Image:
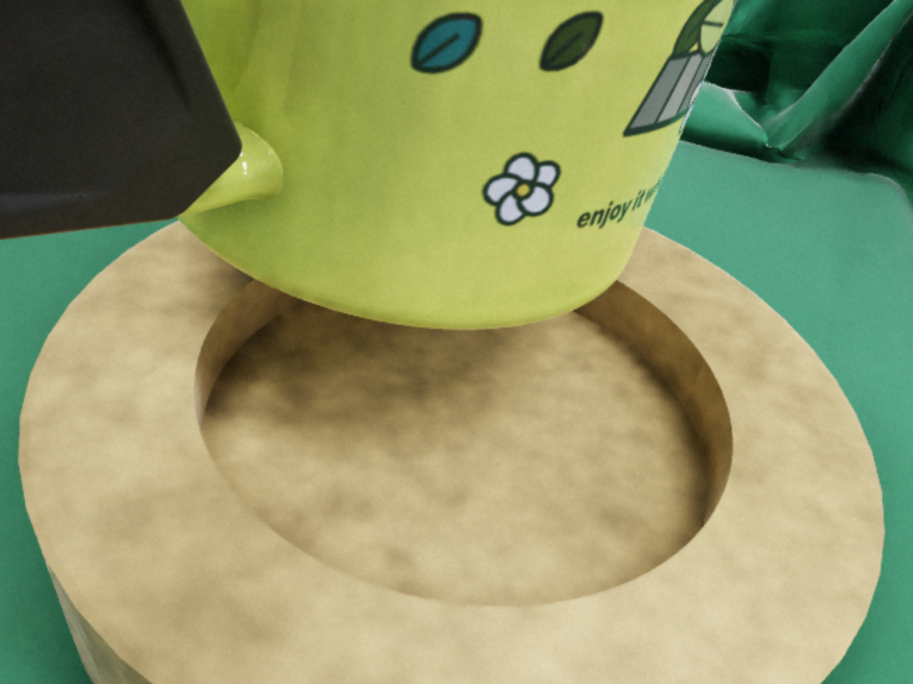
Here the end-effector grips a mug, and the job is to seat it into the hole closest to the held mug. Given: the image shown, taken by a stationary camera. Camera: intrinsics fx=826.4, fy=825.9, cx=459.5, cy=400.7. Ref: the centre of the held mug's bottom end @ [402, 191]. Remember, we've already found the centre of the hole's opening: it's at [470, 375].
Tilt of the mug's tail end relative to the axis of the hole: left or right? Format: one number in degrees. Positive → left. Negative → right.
-4.6
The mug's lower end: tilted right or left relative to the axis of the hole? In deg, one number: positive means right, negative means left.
-4.6
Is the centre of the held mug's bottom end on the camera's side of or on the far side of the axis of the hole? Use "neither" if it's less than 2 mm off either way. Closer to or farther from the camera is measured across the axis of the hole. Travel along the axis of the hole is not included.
Far side
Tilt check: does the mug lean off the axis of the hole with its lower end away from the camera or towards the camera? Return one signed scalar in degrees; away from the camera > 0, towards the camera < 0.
-2.3
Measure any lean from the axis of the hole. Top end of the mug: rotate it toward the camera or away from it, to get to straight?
Toward
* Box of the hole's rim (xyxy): [193, 229, 732, 604]
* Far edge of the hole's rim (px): [481, 233]
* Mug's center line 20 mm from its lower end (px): [422, 81]
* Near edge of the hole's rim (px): [454, 603]
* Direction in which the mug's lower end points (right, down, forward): [-0.21, 0.73, 0.65]
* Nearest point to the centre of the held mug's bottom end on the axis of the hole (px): [486, 294]
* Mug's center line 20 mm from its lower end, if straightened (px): [412, 81]
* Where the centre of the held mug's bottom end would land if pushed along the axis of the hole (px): [395, 269]
